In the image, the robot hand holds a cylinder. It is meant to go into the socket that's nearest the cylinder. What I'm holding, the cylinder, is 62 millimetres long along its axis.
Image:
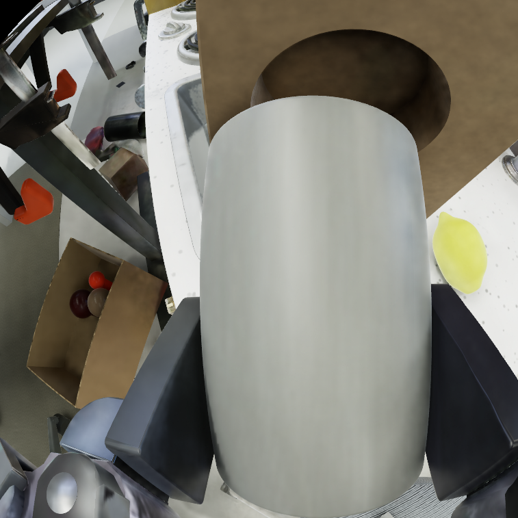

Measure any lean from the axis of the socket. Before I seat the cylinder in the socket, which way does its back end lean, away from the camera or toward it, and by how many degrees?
Away from the camera, by 11.2 degrees.
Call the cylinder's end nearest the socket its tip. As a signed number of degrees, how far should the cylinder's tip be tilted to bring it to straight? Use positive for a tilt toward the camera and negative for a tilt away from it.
-11.2°
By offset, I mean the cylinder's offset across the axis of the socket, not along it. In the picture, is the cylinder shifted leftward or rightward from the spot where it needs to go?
It's shifted leftward.
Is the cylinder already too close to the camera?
No
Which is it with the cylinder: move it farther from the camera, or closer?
Move it closer to the camera, 2.9 mm.
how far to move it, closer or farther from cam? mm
closer, 2.9 mm
